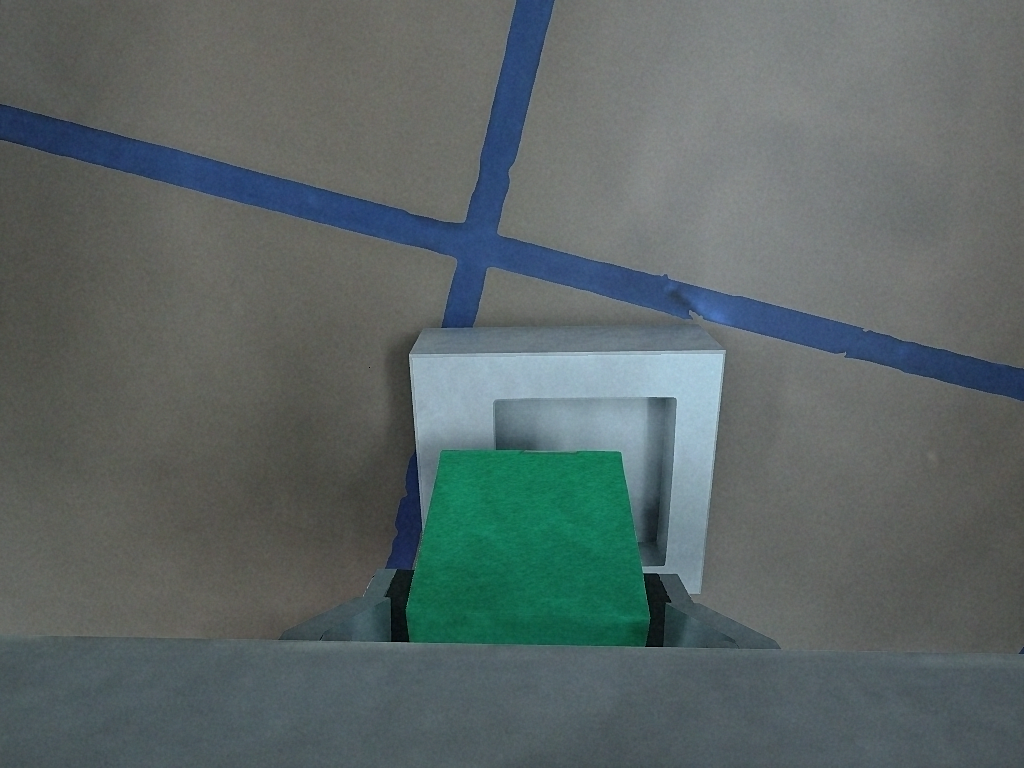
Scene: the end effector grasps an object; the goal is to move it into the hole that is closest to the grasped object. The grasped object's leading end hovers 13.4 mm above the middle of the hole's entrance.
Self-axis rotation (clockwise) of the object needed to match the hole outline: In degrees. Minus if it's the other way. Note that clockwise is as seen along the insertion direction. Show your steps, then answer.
Across its leading end, its midline runs from x=444, y=524 to x=615, y=525
Matched to the hole, that would run from x=444, y=525 to x=615, y=524
So it's rolled about 1° clockwise
=> -1
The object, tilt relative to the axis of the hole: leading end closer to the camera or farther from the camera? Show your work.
If it were straight, the object would be seen about 33° from end-on
It's seen about 44° from end-on
Its back end leans 44 - 33 = 11° farther from the camera, so its leading end points closer to the camera
=> Closer
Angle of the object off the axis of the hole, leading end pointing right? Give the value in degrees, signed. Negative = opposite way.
+1
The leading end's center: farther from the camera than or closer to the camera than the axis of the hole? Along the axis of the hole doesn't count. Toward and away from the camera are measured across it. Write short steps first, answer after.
Leading end at x=529, y=524, hole at x=582, y=486
Gap along the axis ≈ 13.4 mm
Pushed straight in, it lands at x=529, y=499
Its miss has a component of 7.3 px farther from the camera
Scale that way ≈ 2.99 px/mm
Offset = 7.3 / 2.99 = 2.4 mm
=> Farther
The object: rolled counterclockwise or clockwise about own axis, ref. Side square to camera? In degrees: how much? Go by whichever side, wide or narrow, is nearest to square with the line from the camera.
2° clockwise
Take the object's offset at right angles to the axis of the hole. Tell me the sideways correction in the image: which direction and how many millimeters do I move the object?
Right, 16.0 mm
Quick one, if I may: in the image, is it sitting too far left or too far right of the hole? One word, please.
left
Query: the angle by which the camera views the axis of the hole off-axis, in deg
30
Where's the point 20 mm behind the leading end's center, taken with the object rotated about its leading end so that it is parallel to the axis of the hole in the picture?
x=531, y=570
